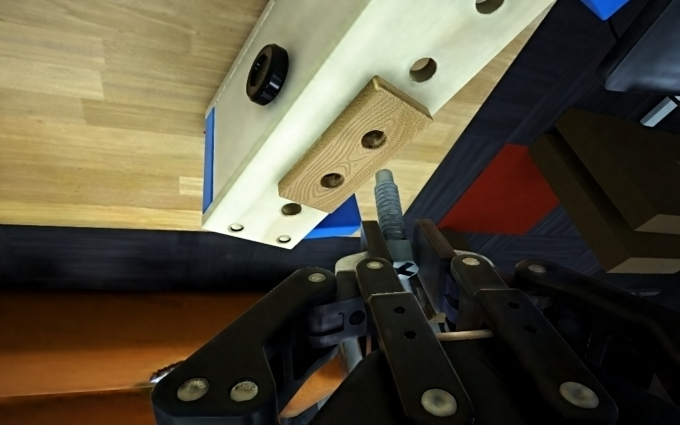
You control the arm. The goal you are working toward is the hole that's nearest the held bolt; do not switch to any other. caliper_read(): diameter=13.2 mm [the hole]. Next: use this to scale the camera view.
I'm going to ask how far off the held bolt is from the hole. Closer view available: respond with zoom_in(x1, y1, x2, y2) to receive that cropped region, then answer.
zoom_in(300, 80, 450, 230)
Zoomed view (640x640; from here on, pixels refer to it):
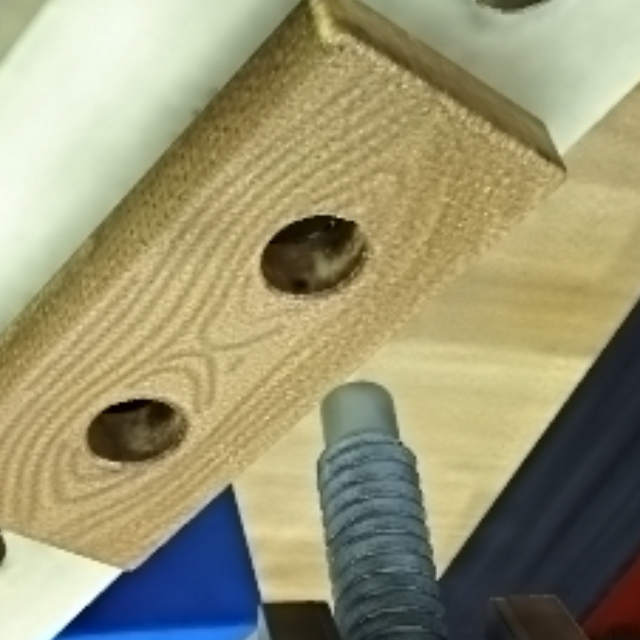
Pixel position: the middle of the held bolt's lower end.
(355, 402)
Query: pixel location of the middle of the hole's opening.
(313, 258)
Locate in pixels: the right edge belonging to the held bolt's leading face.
(392, 394)
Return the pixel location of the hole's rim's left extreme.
(262, 276)
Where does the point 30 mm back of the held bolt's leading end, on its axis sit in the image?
(390, 623)
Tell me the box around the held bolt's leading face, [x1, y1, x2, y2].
[319, 378, 392, 426]
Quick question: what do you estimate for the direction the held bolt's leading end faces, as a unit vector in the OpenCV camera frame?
[-0.06, -0.82, 0.57]
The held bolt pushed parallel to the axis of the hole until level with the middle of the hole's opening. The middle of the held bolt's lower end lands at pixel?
(306, 249)
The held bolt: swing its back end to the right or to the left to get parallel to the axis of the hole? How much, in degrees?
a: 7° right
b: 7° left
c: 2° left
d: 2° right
a
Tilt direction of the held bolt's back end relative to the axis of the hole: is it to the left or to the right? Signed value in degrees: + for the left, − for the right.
7
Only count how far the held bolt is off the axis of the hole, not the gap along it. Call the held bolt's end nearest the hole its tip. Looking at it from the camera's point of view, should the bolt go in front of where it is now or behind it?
behind
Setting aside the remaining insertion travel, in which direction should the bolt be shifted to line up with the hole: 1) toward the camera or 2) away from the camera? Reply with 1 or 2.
2
